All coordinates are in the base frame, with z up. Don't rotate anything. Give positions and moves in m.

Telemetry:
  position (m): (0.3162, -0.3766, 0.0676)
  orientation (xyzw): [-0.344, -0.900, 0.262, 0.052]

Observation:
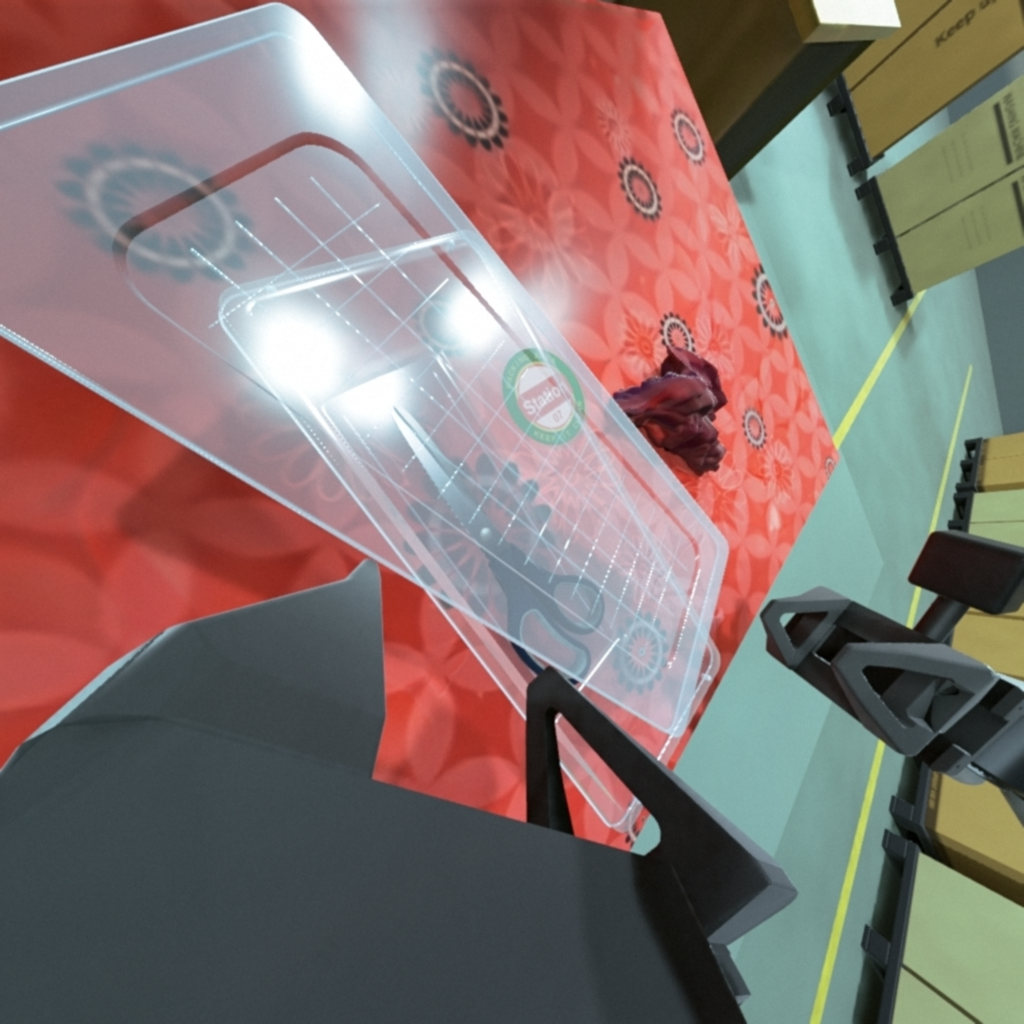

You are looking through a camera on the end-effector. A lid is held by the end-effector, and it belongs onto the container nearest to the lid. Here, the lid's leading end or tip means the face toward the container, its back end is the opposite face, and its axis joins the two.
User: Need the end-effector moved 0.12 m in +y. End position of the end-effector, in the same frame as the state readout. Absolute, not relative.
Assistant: (0.3162, -0.2566, 0.0676)

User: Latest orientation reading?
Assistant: [-0.344, -0.900, 0.262, 0.052]
